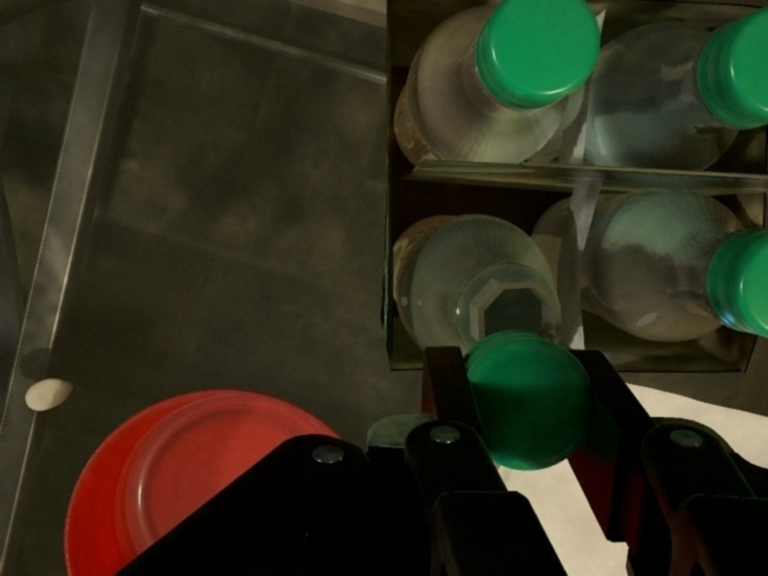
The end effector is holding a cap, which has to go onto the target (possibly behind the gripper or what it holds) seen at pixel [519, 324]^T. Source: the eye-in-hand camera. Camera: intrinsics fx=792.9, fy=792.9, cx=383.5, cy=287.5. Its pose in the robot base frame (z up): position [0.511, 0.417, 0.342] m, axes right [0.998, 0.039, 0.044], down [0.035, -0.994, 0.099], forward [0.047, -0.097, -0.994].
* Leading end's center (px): [514, 390]
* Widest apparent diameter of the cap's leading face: 123 px
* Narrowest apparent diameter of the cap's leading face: 120 px
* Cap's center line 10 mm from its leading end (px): [523, 399]
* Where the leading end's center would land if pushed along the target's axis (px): [498, 373]

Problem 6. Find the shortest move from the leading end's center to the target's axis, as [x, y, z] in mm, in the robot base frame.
[4.2, 11.6, 0.0]

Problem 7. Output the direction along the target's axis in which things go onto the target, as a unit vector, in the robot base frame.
[0.00, 0.00, -1.00]

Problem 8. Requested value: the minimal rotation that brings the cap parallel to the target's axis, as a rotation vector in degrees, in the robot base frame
[2, 2, 0]

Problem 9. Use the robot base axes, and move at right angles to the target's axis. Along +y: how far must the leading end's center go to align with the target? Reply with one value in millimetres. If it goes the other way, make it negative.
12

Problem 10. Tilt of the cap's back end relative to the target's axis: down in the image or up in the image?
Up

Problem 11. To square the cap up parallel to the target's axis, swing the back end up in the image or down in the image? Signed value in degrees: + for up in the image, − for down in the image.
-2

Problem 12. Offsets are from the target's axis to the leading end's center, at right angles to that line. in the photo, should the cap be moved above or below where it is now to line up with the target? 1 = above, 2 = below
1
